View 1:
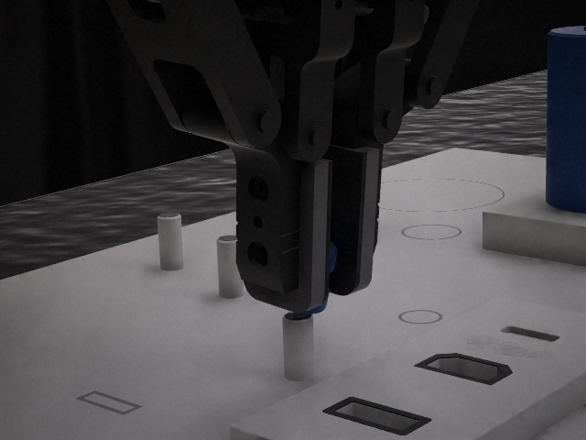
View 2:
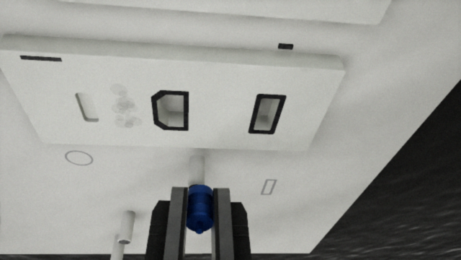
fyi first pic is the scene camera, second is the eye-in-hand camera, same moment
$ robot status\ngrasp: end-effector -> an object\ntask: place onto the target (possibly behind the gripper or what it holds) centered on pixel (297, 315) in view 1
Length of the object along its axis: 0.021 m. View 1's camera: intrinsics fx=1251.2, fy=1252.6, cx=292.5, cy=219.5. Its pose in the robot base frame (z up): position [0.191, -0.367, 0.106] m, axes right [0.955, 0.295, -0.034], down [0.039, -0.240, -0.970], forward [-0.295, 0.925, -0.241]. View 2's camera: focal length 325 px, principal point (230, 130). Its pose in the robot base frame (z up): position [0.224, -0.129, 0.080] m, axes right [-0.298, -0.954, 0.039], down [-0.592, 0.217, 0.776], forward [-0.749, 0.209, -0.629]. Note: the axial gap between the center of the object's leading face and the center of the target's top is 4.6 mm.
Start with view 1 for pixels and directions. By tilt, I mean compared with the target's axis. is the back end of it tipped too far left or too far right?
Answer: right

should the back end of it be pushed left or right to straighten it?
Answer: left

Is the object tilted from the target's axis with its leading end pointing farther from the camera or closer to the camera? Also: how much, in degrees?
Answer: 10° farther

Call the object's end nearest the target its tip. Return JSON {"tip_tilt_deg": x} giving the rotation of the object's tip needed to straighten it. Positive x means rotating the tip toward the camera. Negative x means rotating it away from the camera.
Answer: {"tip_tilt_deg": 10}

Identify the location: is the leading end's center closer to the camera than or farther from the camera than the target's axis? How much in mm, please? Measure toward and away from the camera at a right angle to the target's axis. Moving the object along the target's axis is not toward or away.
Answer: 3.7 mm closer

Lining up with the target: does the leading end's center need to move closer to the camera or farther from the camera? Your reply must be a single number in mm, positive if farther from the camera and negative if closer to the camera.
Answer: 3.7
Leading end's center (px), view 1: (302, 302)
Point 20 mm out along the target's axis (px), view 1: (295, 240)
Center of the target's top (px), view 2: (196, 188)
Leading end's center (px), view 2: (200, 193)
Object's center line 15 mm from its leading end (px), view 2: (199, 220)
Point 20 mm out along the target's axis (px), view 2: (194, 229)
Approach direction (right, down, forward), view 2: [-0.04, -0.78, 0.63]
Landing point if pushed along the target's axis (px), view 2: (200, 184)
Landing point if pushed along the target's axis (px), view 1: (302, 319)

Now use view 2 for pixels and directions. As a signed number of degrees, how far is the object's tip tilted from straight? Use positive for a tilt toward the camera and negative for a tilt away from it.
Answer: -15°

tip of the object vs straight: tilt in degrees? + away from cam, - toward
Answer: +15°

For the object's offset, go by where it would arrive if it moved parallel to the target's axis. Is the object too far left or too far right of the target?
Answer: right

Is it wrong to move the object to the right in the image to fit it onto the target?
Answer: Yes

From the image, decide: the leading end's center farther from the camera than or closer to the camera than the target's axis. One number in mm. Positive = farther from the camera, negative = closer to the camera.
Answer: -3.4

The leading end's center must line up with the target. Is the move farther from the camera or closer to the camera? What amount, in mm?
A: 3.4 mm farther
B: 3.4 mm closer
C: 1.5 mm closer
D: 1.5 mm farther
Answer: A
